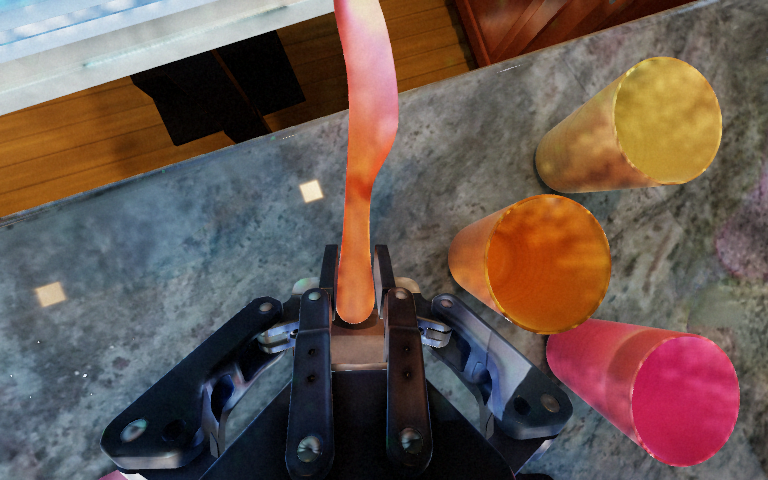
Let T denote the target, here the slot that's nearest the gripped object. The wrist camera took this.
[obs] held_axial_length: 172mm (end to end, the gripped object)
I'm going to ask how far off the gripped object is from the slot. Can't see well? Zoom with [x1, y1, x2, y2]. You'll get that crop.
[250, 220, 420, 390]
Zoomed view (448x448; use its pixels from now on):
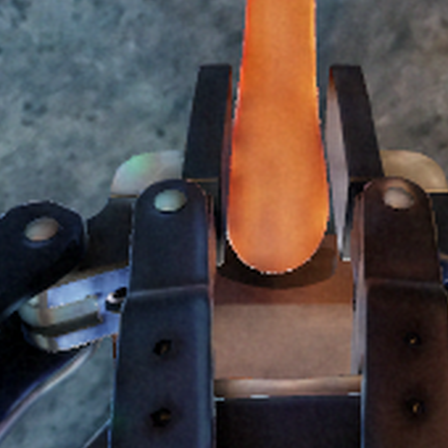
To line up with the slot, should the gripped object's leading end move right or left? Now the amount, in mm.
right, 0.8 mm
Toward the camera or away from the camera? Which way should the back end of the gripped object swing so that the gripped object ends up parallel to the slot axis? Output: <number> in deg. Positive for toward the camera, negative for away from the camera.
3
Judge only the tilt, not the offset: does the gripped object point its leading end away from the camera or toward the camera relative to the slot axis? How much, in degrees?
toward, 3°
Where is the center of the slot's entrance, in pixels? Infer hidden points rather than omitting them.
(276, 267)
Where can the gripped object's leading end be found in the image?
(273, 264)
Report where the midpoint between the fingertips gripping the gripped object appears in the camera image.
(280, 99)
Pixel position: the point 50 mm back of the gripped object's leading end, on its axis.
(282, 87)
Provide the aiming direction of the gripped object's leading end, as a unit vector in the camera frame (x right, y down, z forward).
[-0.09, 0.88, 0.46]
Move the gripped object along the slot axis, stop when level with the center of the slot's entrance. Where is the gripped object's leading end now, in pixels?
(273, 267)
